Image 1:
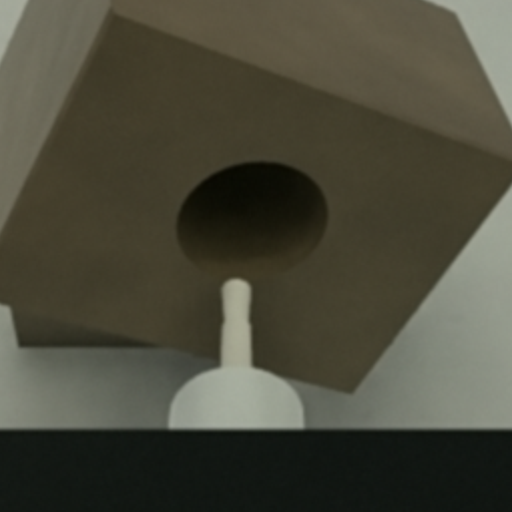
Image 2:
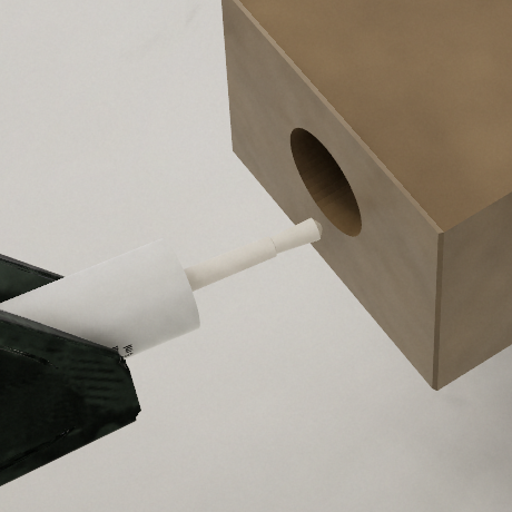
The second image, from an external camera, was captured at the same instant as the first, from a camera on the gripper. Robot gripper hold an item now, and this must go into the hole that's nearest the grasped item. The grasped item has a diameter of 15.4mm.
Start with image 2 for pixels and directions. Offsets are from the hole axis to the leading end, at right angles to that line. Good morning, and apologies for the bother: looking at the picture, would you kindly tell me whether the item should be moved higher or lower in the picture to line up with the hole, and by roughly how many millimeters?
Higher, by 6 mm
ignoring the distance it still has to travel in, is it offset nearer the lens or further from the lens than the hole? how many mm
further from the lens, 7 mm
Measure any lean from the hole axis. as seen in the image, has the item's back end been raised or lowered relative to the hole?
it's been raised.
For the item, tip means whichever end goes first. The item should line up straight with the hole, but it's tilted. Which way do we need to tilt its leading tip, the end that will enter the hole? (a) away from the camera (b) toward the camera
a
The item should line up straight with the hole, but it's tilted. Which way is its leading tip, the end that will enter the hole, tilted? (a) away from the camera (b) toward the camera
b
